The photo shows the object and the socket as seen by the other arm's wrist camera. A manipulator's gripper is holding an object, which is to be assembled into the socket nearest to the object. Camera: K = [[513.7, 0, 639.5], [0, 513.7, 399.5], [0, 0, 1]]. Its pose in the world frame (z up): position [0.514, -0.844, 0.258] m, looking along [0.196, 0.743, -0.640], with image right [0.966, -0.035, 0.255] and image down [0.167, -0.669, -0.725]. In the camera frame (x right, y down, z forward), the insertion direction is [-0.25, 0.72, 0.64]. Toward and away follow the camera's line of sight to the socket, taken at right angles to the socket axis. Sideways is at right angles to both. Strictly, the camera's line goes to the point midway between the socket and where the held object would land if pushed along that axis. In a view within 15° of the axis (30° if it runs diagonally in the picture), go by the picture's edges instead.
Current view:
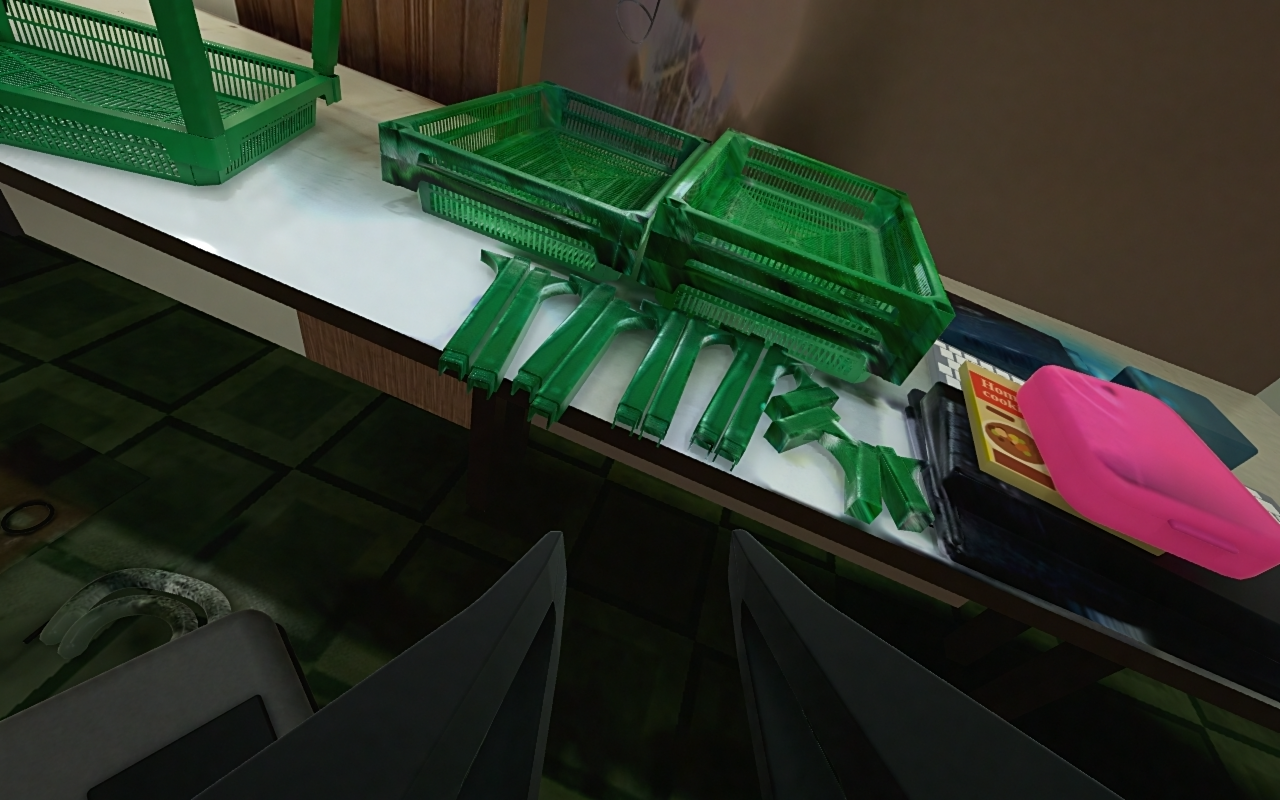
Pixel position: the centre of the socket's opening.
(328, 74)
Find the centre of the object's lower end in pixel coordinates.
(323, 72)
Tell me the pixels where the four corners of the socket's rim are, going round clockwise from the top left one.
(317, 74), (323, 71), (338, 75), (332, 78)
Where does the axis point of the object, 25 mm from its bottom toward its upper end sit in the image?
(324, 48)
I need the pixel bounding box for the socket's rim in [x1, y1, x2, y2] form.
[317, 71, 338, 78]
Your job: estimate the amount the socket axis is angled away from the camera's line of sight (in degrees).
75
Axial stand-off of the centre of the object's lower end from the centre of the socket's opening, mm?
2.0 mm
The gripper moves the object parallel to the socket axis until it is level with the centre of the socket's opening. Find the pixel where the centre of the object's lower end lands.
(323, 73)
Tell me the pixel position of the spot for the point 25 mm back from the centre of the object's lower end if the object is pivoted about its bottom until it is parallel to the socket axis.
(320, 47)
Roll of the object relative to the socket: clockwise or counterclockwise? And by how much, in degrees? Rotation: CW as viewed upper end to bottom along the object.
Can't tell exactly from this view: somewhere between 36° clockwise and 6° clockwise. A closer look or another angle would help.
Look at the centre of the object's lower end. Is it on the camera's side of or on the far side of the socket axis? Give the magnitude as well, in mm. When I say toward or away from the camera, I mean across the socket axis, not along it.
Hard to tell from this view: probably between 14.0 mm to the camera's side and 3.0 mm to the far side. I'd look again from closer, or from another side.
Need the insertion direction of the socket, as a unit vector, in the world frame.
[0.00, 0.00, -1.00]
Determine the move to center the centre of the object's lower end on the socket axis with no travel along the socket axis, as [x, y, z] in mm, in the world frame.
[4.4, 2.1, 0.0]
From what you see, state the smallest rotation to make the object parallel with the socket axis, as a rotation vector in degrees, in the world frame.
[0, -11, 0]
